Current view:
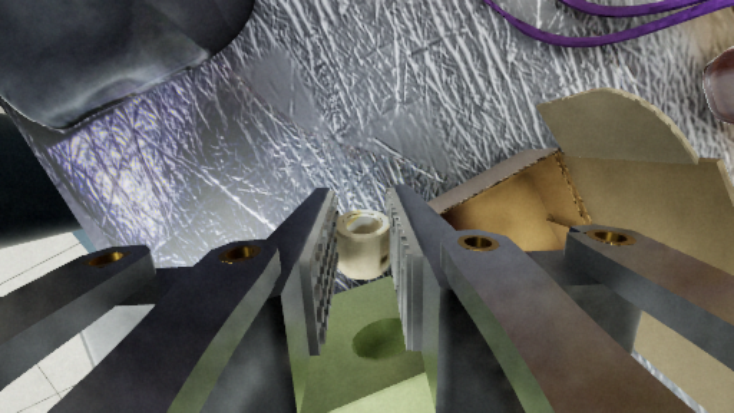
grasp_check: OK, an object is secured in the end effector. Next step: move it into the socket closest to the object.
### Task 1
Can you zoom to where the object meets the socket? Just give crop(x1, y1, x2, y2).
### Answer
crop(280, 163, 530, 413)
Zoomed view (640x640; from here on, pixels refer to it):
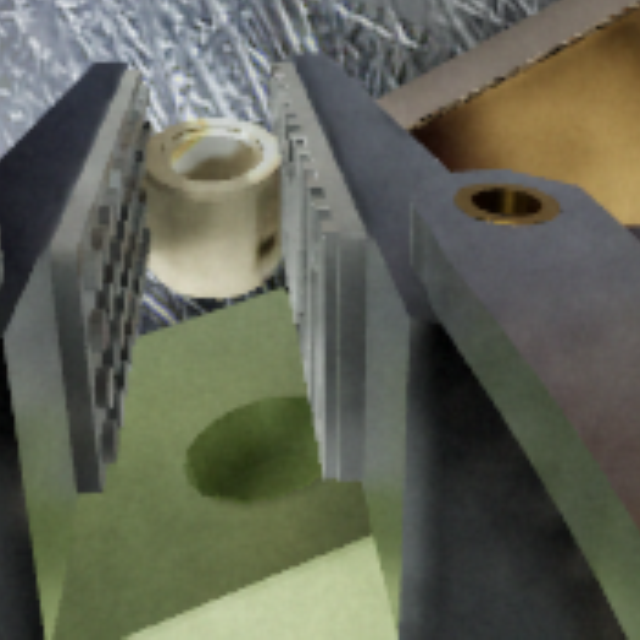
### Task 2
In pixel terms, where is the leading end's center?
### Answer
(215, 253)
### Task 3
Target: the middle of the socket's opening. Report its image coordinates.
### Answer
(265, 443)
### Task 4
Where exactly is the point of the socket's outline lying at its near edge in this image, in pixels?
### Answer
(280, 496)
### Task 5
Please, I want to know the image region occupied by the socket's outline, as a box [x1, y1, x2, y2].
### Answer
[184, 396, 348, 502]
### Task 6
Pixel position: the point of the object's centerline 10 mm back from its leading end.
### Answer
(213, 194)
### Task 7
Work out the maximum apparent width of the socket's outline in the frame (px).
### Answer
170
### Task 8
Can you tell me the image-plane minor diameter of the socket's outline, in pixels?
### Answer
98
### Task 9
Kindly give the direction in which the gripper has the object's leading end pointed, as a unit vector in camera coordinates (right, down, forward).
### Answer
[0.02, 0.87, 0.49]
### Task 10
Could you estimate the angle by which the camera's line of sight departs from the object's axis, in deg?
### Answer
50
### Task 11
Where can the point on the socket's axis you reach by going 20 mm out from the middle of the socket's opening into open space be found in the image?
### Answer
(228, 309)
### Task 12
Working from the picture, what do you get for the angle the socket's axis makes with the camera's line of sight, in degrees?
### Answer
58
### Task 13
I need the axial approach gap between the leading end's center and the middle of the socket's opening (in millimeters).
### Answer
26.3
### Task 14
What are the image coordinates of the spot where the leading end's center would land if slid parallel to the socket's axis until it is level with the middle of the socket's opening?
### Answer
(261, 424)
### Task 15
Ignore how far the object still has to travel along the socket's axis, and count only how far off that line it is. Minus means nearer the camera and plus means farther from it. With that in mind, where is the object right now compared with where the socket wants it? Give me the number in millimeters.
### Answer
+4.9 mm
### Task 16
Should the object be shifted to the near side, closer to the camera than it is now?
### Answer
Yes
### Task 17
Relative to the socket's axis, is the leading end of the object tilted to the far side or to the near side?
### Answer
Far side
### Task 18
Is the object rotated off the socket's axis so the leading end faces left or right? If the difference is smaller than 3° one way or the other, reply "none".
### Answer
Left
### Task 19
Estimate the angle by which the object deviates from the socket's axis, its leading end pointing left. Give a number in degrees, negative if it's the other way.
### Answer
11
